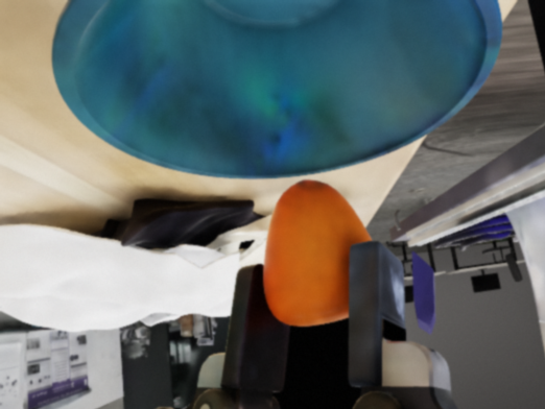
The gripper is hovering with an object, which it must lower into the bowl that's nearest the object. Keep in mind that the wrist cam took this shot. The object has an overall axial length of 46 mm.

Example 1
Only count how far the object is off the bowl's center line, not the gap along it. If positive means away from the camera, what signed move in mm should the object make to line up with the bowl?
-8.2 mm
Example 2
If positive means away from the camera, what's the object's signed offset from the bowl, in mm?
+8.2 mm
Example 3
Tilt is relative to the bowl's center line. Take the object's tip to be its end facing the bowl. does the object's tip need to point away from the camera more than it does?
yes
